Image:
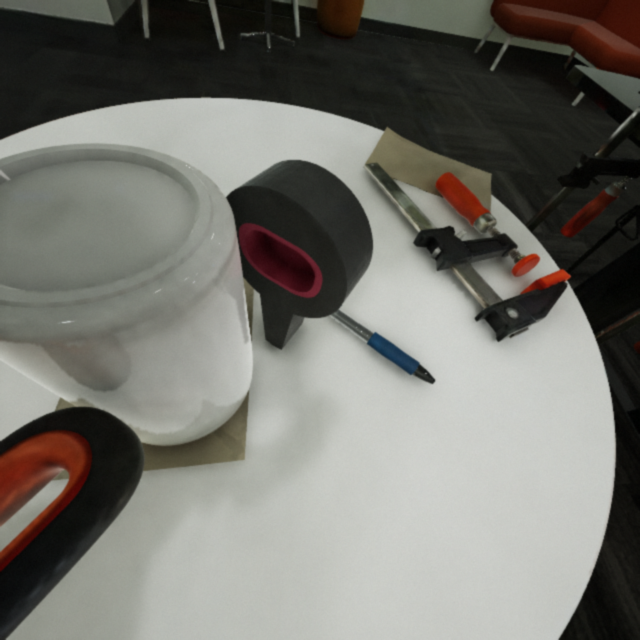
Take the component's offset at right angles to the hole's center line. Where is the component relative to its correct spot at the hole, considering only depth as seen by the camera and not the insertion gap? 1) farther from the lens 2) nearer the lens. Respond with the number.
1
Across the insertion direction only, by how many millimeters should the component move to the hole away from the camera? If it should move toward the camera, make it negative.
-1.5 mm
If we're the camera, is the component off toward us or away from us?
away from us
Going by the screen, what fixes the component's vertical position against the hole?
Bring it higher
